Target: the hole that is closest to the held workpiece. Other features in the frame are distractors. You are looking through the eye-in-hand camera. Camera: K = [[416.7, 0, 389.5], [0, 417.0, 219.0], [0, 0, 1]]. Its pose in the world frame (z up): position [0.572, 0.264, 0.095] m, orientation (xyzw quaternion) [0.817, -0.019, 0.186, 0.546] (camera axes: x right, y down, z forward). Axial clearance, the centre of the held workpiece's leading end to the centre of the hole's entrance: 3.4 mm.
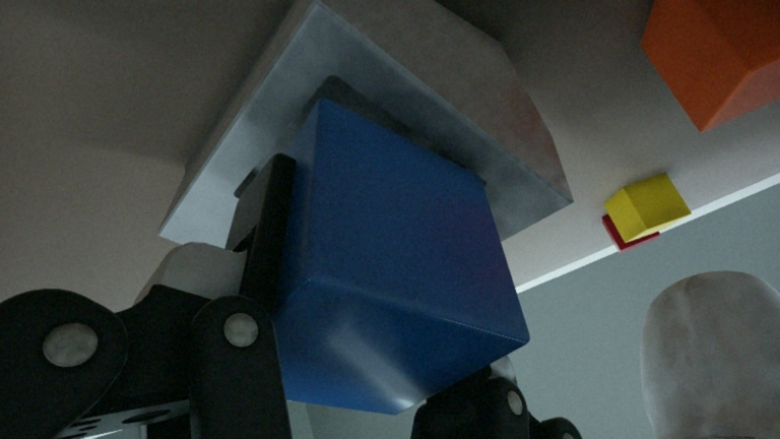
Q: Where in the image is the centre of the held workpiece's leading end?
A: [360, 198]
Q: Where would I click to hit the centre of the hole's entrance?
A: [357, 189]
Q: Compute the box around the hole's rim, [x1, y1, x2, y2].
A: [231, 72, 489, 261]
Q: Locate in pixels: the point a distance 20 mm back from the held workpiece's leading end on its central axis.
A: [361, 254]
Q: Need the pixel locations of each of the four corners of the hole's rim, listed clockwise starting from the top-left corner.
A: [331, 72], [489, 183], [372, 261], [231, 195]
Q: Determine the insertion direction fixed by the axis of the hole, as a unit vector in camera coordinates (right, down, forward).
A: [0.02, -0.78, 0.63]
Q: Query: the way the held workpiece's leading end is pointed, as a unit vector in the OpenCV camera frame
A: [-0.07, -0.74, 0.66]
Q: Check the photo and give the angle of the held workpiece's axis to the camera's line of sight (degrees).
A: 45°
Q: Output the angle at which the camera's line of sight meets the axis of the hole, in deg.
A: 47°
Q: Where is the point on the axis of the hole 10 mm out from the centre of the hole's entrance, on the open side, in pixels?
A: [354, 216]
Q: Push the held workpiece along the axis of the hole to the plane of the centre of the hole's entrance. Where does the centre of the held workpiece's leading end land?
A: [360, 189]
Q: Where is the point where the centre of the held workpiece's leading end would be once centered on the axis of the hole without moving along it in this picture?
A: [356, 198]
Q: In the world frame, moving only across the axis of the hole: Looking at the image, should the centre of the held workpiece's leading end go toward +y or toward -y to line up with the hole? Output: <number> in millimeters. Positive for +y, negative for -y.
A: -0.2
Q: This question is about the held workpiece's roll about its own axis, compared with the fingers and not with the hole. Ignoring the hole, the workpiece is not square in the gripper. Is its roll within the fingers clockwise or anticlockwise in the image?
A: Anticlockwise
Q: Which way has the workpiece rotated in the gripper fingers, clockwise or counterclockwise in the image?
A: Counterclockwise
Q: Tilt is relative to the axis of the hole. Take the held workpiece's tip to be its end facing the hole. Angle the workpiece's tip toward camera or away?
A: toward
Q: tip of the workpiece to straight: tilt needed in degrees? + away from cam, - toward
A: -3°
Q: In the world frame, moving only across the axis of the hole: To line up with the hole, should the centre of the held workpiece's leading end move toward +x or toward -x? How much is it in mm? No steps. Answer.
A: -x, 1.0 mm
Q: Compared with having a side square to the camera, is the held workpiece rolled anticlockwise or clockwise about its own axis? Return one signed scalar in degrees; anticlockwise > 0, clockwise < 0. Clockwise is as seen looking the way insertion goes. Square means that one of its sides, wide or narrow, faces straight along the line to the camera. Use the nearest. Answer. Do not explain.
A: -31
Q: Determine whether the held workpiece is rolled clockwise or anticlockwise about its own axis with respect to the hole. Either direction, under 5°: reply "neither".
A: Anticlockwise
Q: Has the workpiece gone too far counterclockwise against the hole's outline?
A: Yes
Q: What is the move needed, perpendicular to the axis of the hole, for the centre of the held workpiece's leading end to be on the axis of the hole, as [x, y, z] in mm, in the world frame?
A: [-1.0, -0.2, -0.4]
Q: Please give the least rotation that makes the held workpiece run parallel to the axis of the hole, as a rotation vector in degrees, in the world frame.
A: [3, -4, 3]
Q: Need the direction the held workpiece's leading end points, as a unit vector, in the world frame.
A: [0.30, -0.31, -0.90]
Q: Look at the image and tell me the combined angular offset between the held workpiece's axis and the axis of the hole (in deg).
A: 6°
